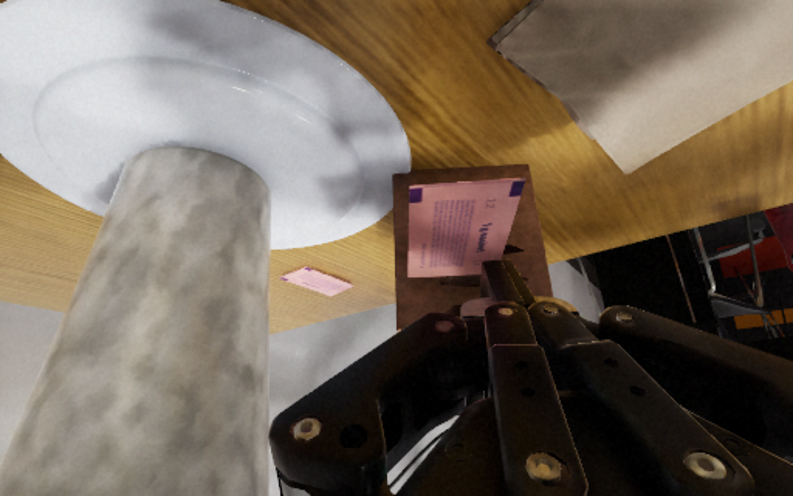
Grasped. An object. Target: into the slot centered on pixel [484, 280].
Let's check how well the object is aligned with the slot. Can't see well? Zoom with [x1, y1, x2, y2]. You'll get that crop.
[310, 90, 600, 380]
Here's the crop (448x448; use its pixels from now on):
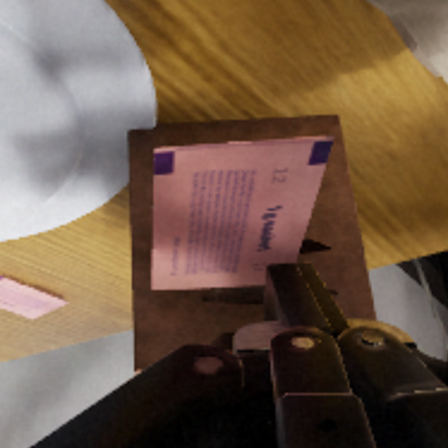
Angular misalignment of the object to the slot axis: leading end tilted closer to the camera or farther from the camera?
closer
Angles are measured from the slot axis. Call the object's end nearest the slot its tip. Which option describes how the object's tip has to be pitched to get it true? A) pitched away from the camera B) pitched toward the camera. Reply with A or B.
A
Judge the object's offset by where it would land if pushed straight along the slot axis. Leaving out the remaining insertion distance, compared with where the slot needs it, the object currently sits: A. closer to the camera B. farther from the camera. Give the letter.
A
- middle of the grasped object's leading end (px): [220, 287]
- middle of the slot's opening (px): [269, 294]
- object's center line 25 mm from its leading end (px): [228, 239]
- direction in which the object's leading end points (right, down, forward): [0.04, 0.48, 0.87]
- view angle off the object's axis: 26 degrees
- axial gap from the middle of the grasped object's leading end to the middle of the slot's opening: 19 mm
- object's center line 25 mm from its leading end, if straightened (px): [227, 247]
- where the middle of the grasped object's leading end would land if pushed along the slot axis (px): [216, 310]
